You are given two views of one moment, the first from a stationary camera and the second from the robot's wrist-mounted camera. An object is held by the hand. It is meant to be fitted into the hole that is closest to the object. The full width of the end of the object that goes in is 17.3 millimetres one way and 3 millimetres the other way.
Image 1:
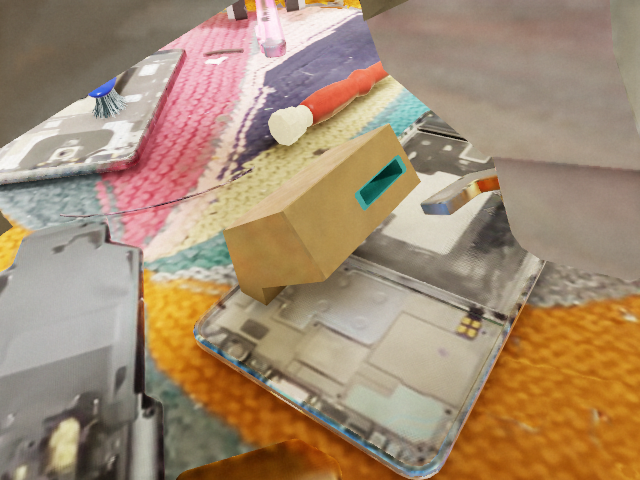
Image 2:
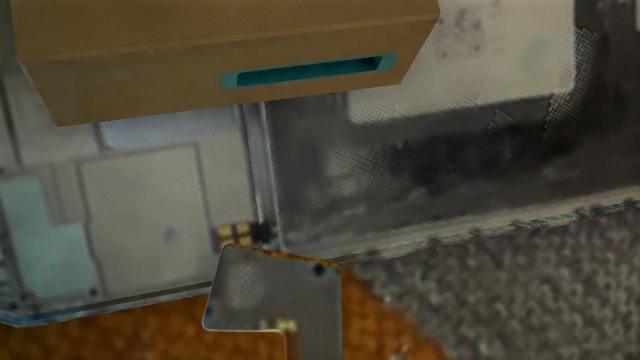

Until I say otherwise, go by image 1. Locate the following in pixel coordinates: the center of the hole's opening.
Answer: (382, 181)
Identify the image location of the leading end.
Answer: (441, 195)
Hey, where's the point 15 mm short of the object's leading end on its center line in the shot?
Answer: (491, 187)
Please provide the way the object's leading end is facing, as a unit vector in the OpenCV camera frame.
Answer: [-0.46, 0.03, 0.89]
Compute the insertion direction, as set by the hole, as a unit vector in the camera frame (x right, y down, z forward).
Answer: [-0.61, 0.14, 0.78]
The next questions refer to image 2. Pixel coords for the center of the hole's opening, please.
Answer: (309, 71)
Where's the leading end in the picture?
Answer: (278, 248)
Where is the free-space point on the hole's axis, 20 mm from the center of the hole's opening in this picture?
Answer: (340, 222)
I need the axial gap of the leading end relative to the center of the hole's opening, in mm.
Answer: 21.0 mm
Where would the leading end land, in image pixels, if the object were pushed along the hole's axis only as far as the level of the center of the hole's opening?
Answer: (250, 94)
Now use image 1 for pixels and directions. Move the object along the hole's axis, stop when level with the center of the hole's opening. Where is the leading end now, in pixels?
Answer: (377, 212)
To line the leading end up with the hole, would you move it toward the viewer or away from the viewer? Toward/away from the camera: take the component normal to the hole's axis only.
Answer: away
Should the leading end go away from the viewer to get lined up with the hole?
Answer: yes
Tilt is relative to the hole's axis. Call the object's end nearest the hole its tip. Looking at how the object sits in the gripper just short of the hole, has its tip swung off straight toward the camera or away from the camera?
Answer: Its tip has swung 12° away from the camera.
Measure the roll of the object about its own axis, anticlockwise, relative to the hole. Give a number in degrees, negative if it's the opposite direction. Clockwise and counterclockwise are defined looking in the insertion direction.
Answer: -6
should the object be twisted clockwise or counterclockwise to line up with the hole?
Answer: counterclockwise
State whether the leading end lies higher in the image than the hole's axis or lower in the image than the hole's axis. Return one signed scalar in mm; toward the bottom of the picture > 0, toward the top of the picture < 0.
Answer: +7.6
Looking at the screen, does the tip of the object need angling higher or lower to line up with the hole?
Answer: Lower
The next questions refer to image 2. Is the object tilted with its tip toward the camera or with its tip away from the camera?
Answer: It's tilted 4° with its tip away from the camera.
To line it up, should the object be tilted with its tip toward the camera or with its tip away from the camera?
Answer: Tilt it 4° with its tip toward the camera.
